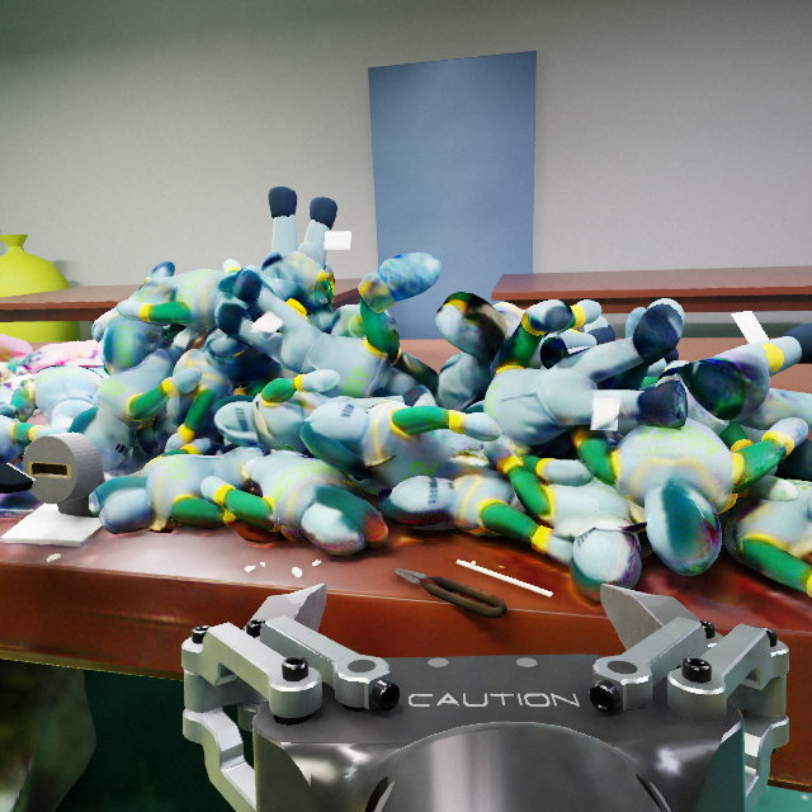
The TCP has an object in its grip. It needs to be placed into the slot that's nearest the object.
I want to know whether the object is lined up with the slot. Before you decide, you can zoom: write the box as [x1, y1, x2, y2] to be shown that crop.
[10, 400, 140, 530]
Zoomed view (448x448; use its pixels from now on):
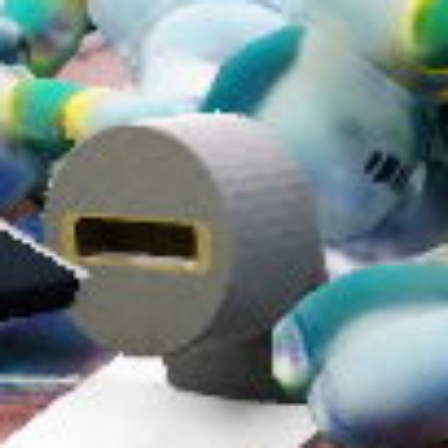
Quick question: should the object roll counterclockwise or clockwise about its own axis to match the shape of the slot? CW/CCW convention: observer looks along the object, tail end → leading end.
Counterclockwise
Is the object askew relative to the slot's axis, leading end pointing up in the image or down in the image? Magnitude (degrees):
0°
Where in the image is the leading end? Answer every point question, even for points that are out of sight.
(39, 258)
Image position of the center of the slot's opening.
(135, 241)
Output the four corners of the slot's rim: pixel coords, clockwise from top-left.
(74, 216), (196, 225), (197, 268), (75, 258)
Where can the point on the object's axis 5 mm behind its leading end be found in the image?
(22, 261)
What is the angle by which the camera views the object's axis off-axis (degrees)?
54°
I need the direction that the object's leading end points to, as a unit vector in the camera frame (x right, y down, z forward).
[0.34, -0.06, 0.94]
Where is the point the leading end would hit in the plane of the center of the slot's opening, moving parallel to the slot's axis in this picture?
(135, 241)
